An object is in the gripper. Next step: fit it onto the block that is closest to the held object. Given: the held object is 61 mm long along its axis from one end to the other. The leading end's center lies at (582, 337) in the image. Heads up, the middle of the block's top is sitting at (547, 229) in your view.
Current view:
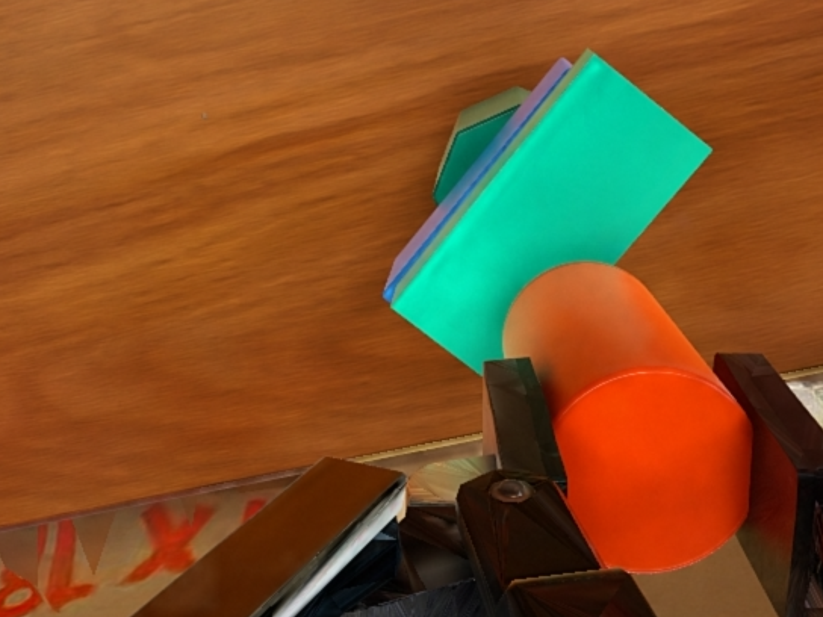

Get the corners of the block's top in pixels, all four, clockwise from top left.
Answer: (594, 52), (714, 149), (504, 394), (388, 306)
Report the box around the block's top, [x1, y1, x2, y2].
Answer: [388, 52, 714, 394]
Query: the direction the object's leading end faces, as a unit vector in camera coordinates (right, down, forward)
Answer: [-0.01, -0.22, 0.98]
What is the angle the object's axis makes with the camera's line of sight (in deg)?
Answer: 19
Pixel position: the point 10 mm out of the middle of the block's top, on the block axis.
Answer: (550, 242)
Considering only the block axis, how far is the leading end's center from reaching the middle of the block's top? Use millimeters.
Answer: Can't tell exactly when looking along the axis: probably 0 to 16 mm. A look from the side would settle it.
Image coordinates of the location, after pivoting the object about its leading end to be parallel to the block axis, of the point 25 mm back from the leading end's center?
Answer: (595, 385)
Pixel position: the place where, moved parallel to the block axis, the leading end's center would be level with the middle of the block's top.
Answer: (579, 327)
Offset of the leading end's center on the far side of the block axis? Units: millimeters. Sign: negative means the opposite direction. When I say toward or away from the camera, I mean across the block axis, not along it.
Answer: 20.0
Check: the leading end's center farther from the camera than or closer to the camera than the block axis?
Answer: Farther
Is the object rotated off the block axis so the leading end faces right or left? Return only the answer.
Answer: Left
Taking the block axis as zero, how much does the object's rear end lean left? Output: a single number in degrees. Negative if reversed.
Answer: -3
